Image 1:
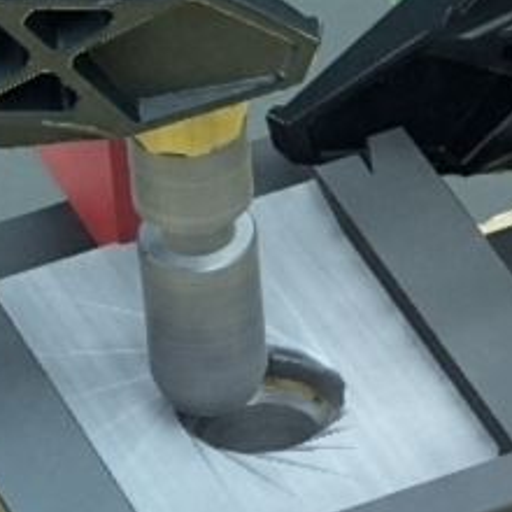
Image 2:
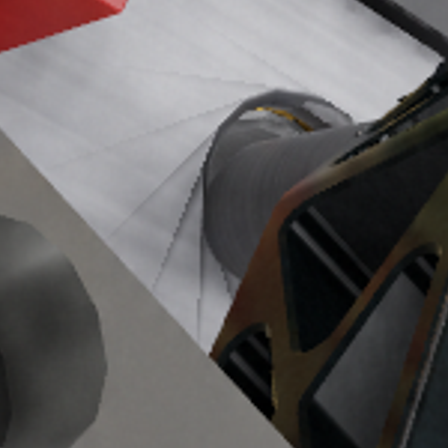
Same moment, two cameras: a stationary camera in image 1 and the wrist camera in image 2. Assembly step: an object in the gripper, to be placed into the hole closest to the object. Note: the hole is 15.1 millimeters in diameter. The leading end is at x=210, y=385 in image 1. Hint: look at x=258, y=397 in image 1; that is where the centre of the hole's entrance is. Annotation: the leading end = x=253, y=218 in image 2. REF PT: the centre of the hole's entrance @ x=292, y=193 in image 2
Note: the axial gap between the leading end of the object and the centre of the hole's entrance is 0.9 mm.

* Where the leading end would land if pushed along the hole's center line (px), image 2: x=248, y=219
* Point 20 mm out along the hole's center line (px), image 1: x=245, y=244
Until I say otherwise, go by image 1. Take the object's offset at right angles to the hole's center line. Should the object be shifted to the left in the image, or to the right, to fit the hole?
It should be shifted to the right.
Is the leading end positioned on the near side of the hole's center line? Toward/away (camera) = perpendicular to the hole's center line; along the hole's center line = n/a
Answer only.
No
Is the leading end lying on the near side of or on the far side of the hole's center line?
Far side
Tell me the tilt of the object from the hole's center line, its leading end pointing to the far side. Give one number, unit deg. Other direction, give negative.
1
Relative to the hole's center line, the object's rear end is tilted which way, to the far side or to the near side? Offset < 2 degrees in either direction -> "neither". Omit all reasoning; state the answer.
neither
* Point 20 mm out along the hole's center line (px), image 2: x=438, y=169
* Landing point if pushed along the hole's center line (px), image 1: x=211, y=391
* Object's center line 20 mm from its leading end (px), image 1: x=196, y=233
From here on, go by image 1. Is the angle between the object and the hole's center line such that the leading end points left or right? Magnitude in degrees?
0 degrees
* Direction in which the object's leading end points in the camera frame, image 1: [0.08, 0.76, 0.64]
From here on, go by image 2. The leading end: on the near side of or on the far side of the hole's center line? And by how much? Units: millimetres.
4.7 mm to the near side
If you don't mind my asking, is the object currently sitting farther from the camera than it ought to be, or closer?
closer
